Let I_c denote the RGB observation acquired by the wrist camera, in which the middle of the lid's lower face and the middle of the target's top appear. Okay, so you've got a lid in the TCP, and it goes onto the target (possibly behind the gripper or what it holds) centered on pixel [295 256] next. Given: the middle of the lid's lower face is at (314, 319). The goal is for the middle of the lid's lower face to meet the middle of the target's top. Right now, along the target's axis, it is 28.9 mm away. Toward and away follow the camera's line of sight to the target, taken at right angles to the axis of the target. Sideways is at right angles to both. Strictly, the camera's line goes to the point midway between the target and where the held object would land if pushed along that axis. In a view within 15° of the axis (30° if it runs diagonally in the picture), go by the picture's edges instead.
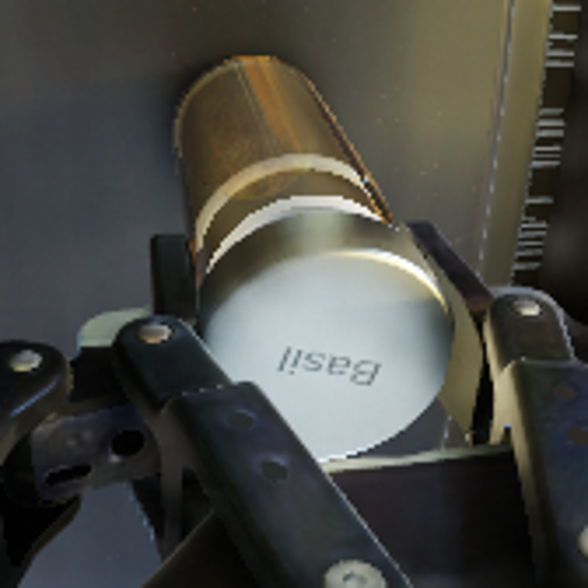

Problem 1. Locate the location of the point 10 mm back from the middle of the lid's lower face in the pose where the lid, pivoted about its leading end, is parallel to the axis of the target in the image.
(325, 352)
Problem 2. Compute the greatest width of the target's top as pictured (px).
204
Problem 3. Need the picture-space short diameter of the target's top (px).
174
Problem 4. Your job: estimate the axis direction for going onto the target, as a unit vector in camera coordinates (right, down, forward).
[-0.01, -0.43, 0.90]
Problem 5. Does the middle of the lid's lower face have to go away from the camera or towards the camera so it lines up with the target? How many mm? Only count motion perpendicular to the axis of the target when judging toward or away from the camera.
4.0 mm away
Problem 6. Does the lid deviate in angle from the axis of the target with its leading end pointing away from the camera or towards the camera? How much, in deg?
1 degree towards
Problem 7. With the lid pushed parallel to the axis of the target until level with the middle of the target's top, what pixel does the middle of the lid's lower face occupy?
(287, 241)
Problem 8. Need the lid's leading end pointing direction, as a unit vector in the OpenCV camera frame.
[-0.01, -0.45, 0.89]
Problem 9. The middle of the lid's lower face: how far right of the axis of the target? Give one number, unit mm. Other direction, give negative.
-0.5
